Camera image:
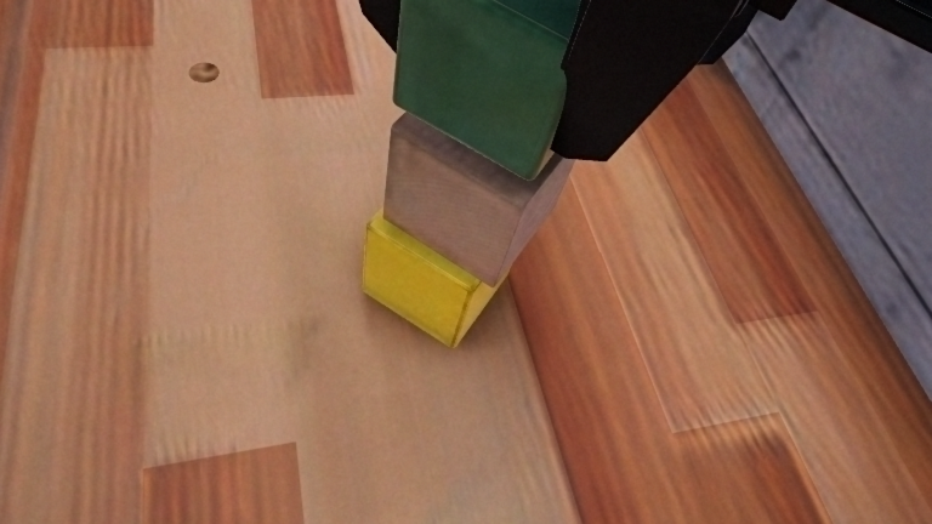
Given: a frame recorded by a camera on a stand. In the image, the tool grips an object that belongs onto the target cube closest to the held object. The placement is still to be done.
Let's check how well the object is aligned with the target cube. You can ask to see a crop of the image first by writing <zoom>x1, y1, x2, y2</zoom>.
<zoom>280, 0, 670, 390</zoom>
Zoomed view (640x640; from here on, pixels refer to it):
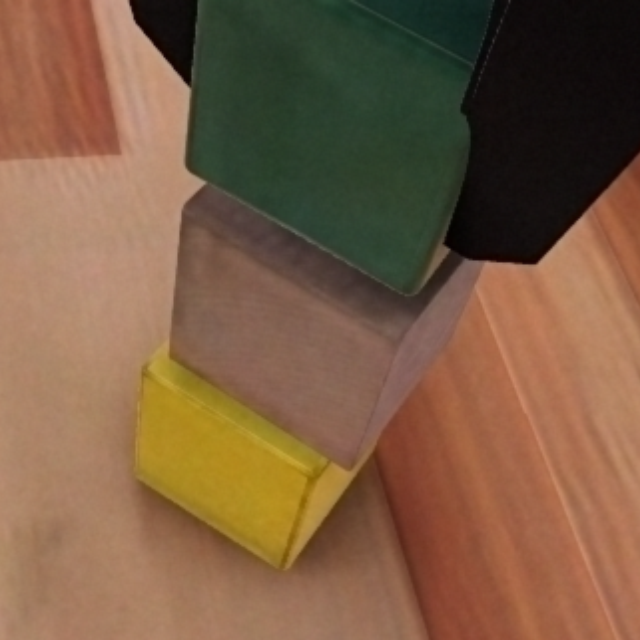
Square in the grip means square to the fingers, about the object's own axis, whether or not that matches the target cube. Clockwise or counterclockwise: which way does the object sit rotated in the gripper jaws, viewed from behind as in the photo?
Counterclockwise
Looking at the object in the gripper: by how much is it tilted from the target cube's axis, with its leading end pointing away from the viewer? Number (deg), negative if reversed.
1
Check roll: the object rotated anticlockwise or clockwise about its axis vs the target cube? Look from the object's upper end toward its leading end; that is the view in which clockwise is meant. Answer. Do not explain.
anticlockwise
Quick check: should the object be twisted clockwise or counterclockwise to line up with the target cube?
clockwise
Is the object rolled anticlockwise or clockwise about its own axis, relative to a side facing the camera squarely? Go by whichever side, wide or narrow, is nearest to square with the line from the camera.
clockwise
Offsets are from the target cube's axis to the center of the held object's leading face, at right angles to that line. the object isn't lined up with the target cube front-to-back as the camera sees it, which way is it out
forward, toward the camera
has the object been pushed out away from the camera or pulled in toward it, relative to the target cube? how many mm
pulled in toward the camera, 2.4 mm
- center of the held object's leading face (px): (360, 159)
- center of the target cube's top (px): (355, 198)
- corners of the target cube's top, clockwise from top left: (178, 204), (315, 79), (518, 193), (401, 339)
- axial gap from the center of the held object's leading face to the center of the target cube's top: 8.2 mm
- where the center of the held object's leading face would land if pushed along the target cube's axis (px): (346, 211)
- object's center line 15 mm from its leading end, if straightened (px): (390, 48)
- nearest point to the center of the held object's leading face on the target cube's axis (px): (369, 146)
